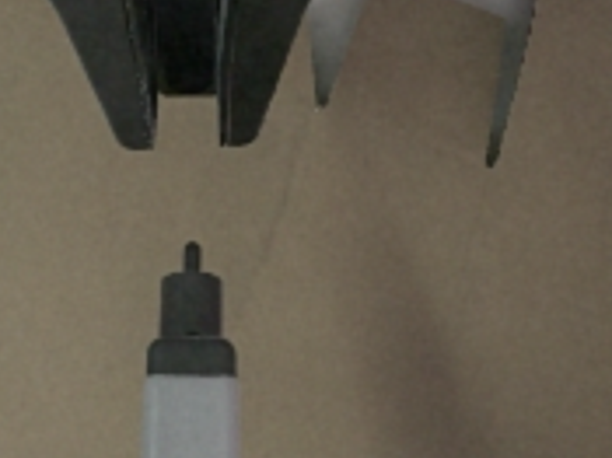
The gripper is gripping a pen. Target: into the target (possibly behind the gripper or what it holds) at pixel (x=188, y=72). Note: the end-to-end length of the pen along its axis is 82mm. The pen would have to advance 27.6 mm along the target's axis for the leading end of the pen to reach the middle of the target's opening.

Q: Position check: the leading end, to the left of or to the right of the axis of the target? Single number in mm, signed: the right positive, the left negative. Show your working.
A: Leading end at [192, 241], target at [188, 72]
Gap along the axis ≈ 27.6 mm
Pushed straight in, it lands at [193, 97]
Its miss has a component of 5.0 px to the right
Scale that way ≈ 5.97 px/mm
Offset = 5.0 / 5.97 = 0.8 mm
Answer: 0.8

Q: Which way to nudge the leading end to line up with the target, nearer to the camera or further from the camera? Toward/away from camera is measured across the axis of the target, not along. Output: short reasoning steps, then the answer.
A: Leading end at [192, 241], target at [188, 72]
Gap along the axis ≈ 27.6 mm
Pushed straight in, it lands at [193, 97]
Its miss has a component of 24.8 px further from the camera
Scale that way ≈ 3.62 px/mm
Offset = 24.8 / 3.62 = 6.9 mm
Answer: Nearer

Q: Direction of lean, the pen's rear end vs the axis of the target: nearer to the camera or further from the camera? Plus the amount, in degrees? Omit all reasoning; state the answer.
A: 1° further
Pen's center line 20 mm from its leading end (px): [191, 367]
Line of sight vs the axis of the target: 51°
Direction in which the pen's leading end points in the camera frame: [0.02, -0.90, 0.44]
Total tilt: 1°
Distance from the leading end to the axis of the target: 6.9 mm
